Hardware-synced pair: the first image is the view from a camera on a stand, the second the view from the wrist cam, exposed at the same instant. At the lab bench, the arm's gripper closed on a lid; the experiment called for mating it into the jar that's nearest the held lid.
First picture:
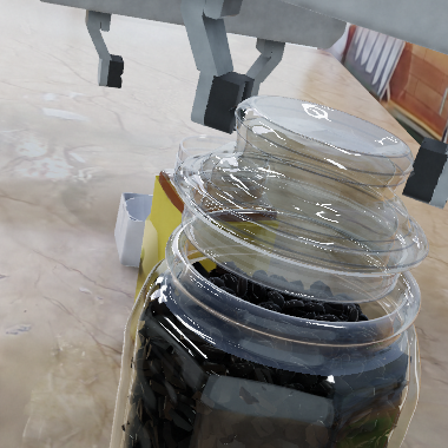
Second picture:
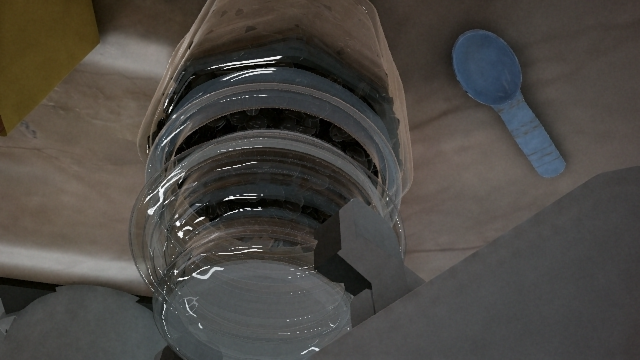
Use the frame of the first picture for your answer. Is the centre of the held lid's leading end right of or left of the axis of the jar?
left
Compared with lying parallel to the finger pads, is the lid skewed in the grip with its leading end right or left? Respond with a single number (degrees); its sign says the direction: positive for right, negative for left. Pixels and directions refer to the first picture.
0
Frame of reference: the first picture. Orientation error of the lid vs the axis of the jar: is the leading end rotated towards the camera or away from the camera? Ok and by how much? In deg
towards, 3 deg
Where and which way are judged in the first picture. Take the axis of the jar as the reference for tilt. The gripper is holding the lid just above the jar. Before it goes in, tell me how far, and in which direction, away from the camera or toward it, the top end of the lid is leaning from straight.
3 degrees, away from the camera
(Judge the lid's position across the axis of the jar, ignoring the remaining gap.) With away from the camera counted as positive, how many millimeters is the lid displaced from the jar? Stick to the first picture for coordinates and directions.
-2.1 mm
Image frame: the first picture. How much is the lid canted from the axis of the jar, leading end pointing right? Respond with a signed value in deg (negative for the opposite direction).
-4
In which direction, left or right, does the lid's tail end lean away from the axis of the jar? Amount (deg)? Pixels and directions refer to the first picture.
right, 4 deg
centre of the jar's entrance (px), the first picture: (296, 261)
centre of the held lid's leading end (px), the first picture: (288, 250)
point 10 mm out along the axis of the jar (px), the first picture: (302, 236)
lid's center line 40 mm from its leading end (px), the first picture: (322, 144)
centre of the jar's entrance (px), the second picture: (274, 207)
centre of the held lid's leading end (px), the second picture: (273, 223)
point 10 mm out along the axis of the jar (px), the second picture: (273, 225)
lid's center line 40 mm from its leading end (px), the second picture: (262, 308)
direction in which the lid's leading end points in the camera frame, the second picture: [-0.01, -0.56, 0.83]
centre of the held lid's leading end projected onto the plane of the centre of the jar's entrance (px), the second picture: (274, 215)
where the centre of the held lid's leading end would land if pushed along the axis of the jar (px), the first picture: (285, 260)
